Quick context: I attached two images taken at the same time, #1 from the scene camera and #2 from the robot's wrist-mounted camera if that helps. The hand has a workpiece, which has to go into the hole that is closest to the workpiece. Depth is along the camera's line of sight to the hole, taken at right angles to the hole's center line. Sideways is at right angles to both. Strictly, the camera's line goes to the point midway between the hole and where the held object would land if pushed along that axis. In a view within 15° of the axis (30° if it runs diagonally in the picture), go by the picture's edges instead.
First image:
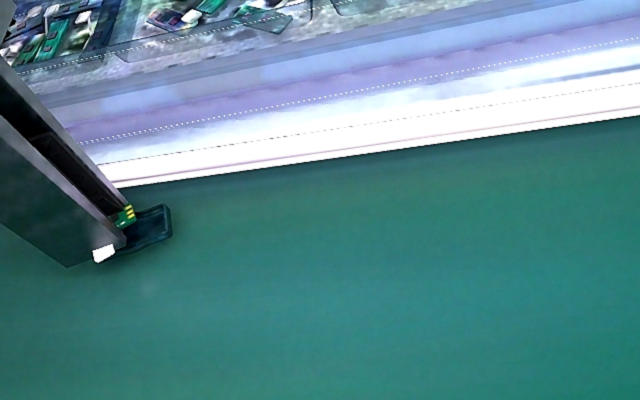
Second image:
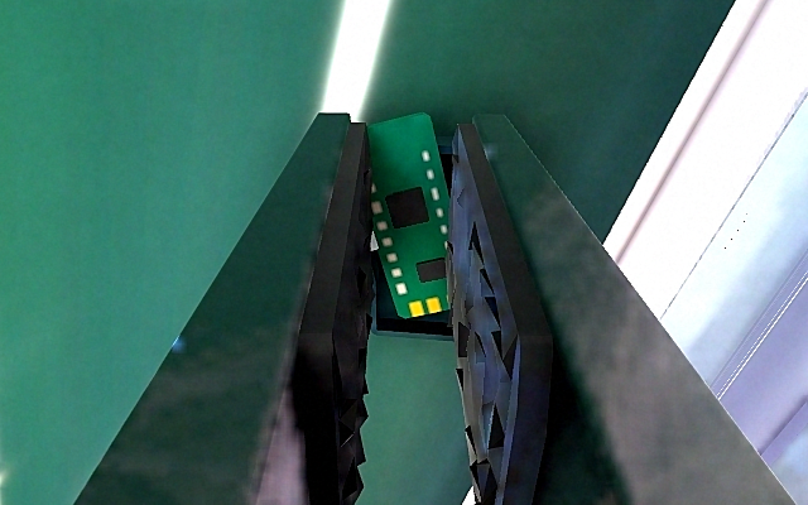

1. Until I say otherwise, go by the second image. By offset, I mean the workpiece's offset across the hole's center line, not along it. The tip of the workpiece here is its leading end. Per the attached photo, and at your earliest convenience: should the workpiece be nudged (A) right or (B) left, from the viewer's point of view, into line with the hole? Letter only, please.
A

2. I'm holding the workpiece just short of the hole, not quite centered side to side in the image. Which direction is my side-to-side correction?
Rightward.

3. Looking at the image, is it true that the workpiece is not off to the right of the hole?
Yes

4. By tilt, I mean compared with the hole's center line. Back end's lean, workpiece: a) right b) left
a

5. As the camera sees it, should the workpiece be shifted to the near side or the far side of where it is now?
the far side
